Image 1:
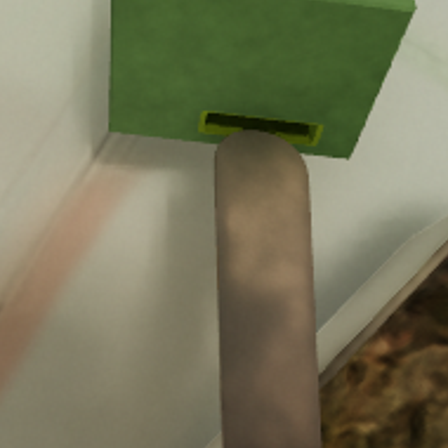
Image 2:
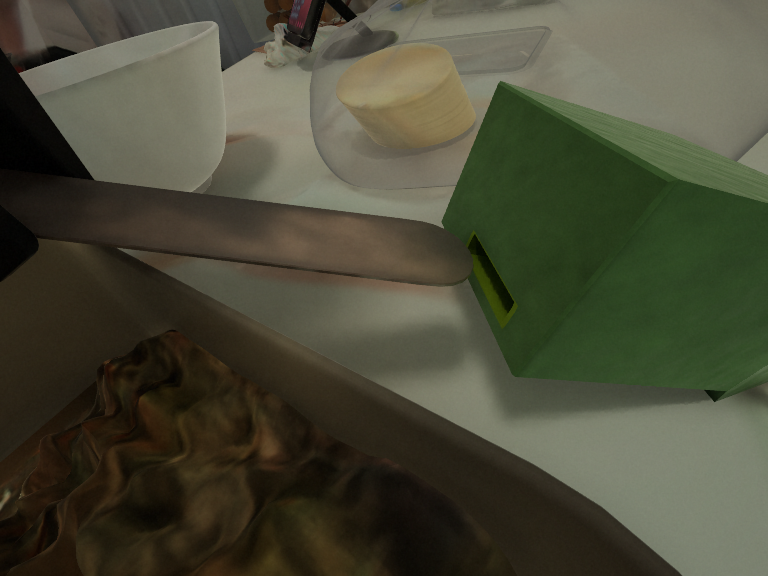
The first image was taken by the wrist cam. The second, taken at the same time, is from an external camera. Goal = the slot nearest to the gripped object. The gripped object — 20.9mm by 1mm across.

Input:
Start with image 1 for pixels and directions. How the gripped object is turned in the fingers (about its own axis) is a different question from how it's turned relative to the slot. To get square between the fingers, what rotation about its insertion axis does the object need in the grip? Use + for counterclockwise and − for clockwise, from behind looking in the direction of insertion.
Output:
13.1°

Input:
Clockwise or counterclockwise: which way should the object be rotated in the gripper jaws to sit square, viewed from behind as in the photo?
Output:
Counterclockwise

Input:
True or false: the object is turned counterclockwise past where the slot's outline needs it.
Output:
False

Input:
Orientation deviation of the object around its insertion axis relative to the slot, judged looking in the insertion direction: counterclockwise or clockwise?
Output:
clockwise

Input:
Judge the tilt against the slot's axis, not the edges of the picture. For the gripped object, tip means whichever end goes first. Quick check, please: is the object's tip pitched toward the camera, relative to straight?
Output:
Yes

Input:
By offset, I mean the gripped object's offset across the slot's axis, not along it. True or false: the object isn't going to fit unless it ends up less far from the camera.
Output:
False
